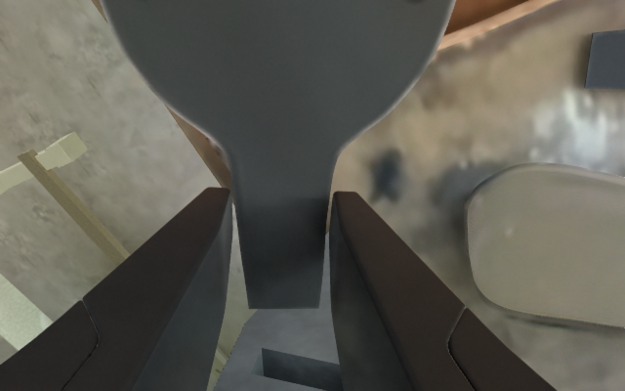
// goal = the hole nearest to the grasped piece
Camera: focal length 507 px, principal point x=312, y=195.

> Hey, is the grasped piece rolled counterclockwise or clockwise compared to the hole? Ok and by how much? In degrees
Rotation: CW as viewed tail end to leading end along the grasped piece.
Counterclockwise, 16°
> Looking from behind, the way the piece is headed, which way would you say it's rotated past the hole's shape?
Counterclockwise.
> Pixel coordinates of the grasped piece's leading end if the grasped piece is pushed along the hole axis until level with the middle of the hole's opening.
x=286, y=364
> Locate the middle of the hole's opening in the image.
x=301, y=370
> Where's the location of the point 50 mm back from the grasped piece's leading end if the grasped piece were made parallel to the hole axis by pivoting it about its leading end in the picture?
x=273, y=68
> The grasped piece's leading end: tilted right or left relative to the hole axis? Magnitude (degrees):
Left, 1°
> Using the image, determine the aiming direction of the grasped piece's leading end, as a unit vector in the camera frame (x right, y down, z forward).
[-0.02, 0.82, 0.57]
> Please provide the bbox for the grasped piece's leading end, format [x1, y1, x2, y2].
[248, 304, 319, 309]
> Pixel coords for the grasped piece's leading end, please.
x=284, y=306
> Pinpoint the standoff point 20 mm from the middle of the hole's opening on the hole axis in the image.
x=300, y=306
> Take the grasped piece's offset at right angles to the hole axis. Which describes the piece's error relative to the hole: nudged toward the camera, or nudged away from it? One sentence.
It's nudged away from the camera.
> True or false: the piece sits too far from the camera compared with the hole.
True
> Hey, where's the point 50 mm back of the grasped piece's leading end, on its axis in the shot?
x=278, y=70
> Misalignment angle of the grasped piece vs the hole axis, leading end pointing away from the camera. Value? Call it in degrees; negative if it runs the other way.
1
